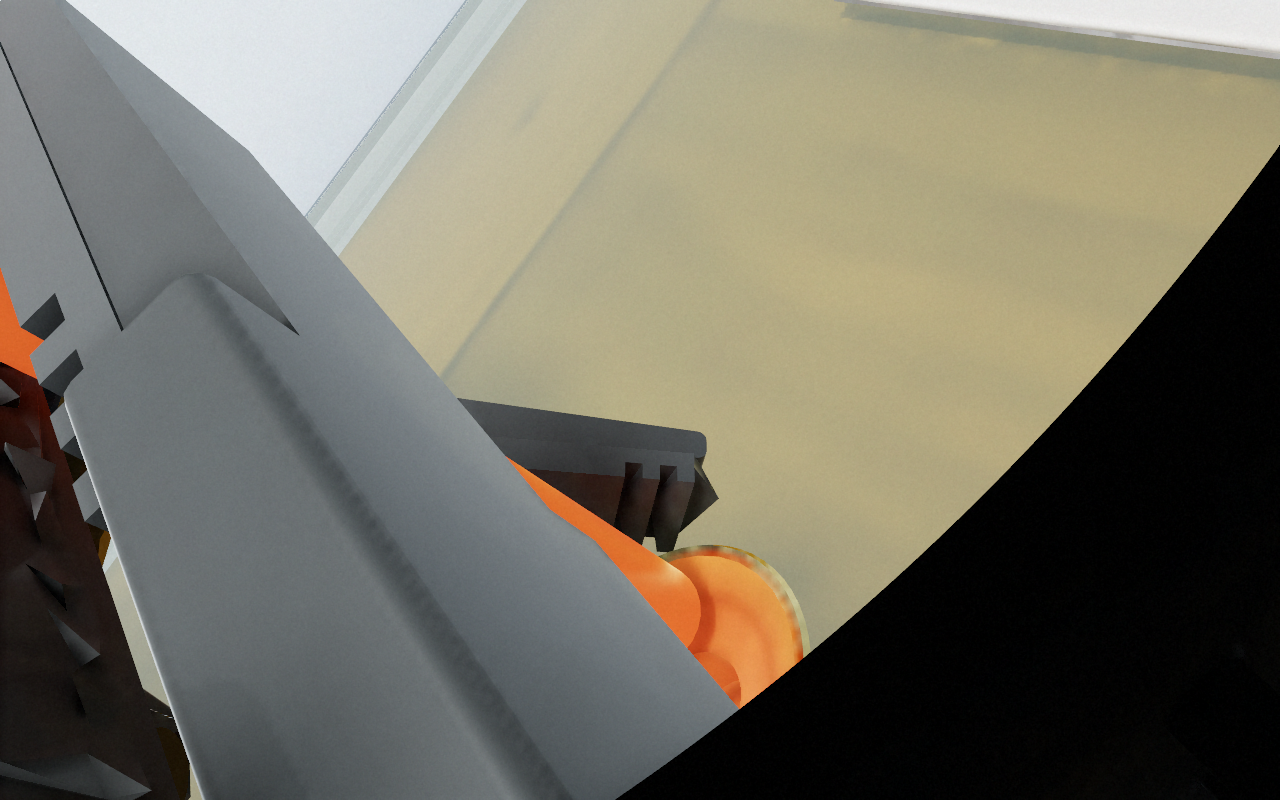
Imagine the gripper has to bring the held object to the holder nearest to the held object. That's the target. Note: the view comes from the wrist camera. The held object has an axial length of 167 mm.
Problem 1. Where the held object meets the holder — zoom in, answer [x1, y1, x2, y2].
[430, 300, 930, 800]
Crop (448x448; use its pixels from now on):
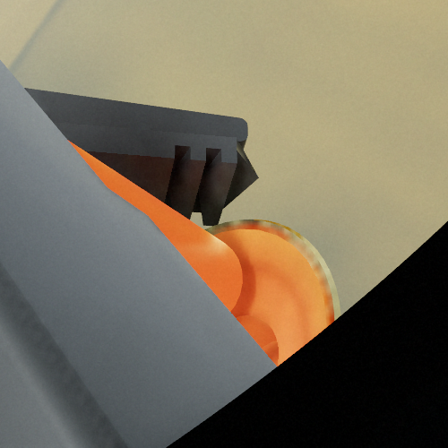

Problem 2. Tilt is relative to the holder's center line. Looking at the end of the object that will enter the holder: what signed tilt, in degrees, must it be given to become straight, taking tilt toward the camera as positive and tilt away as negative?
16°

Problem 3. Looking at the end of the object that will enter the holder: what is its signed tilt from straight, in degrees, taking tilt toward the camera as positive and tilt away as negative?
-16°

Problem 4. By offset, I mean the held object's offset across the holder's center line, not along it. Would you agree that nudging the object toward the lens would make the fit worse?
No

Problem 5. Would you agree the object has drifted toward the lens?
No
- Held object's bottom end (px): (203, 284)
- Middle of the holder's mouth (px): (213, 349)
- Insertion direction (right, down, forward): [0.61, 0.48, 0.63]
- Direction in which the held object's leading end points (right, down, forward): [0.43, 0.38, 0.82]
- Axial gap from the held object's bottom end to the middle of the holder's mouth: 1.9 mm
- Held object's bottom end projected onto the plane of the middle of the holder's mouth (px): (212, 290)
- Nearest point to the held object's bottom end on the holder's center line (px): (203, 344)
